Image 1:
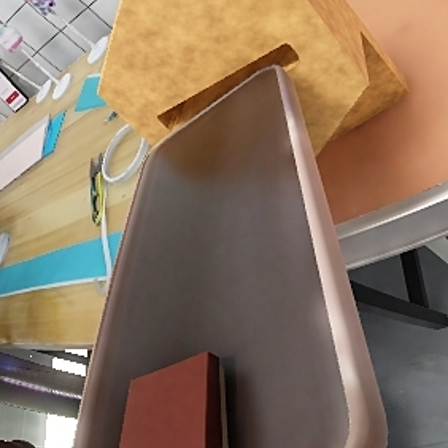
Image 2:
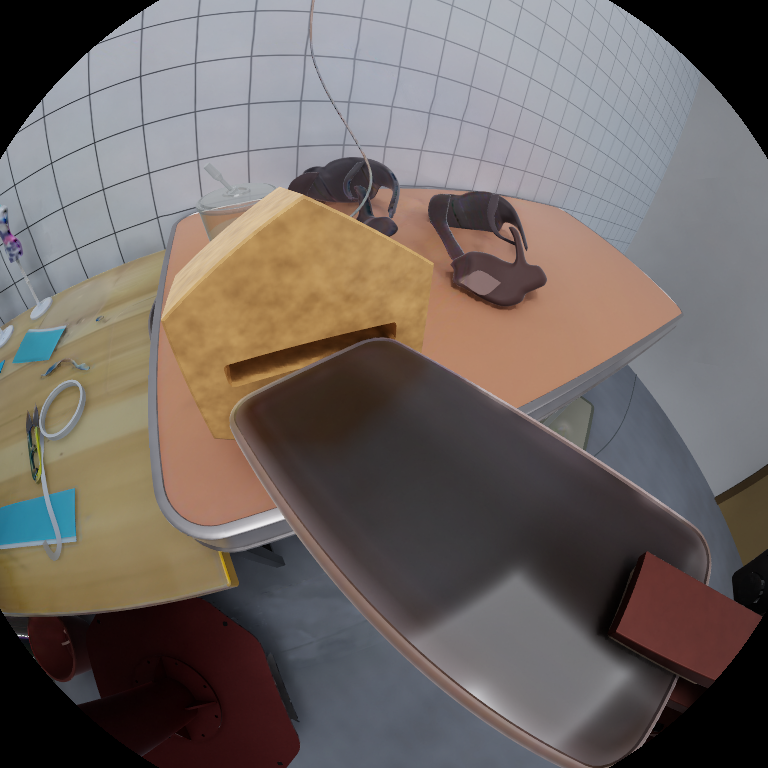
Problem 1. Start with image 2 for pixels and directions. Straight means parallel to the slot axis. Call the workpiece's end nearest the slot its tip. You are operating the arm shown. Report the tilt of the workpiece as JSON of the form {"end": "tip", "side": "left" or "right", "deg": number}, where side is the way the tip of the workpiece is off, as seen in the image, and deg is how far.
{"end": "tip", "side": "left", "deg": 15}
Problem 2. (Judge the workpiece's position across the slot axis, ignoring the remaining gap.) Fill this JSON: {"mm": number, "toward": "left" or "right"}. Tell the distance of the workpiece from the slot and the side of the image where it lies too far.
{"mm": 6, "toward": "left"}
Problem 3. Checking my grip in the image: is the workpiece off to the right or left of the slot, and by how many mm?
Left, 6 mm
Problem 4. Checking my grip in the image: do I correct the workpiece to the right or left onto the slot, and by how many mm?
Right, 6 mm
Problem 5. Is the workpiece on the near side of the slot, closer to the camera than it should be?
No
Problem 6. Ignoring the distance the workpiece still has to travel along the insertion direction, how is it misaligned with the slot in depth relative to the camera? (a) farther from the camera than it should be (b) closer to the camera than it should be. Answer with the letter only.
a
